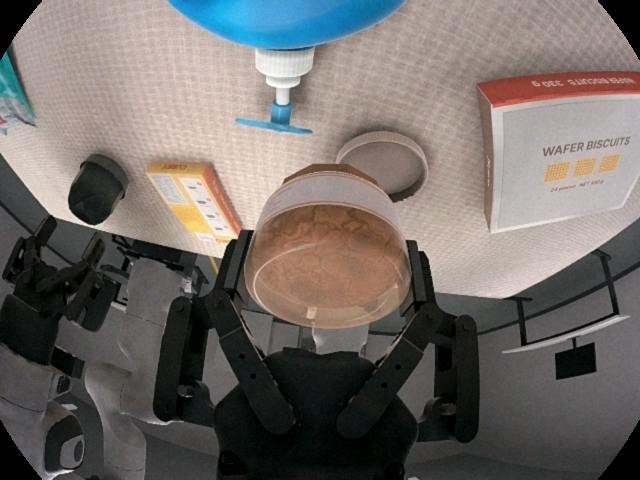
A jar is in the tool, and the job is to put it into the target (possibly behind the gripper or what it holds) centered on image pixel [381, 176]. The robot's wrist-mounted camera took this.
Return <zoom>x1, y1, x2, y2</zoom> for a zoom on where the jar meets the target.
<zoom>200, 0, 570, 370</zoom>
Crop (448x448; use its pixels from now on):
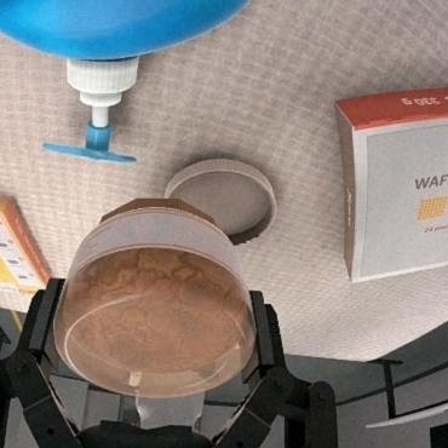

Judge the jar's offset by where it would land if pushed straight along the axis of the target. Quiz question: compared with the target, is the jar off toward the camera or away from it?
Toward it

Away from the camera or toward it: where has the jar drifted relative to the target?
Toward it

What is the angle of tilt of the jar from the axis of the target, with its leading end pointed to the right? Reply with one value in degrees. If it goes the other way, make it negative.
-4.1

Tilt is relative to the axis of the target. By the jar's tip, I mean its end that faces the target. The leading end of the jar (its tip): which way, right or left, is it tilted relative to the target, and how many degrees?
Left, 4.1°

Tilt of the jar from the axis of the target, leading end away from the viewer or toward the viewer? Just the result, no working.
away

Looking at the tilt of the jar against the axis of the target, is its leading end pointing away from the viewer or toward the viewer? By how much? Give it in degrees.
away, 15.2°
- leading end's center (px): [157, 259]
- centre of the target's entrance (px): [220, 214]
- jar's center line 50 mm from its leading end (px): [153, 334]
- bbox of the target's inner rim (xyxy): [167, 172, 272, 246]
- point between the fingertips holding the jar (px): [155, 287]
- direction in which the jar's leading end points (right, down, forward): [0.06, -0.70, 0.71]
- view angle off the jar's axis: 39.0°
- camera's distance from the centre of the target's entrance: 22.6 cm
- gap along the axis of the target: 62.6 mm
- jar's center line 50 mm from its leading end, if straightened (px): [148, 348]
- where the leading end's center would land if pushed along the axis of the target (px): [165, 183]
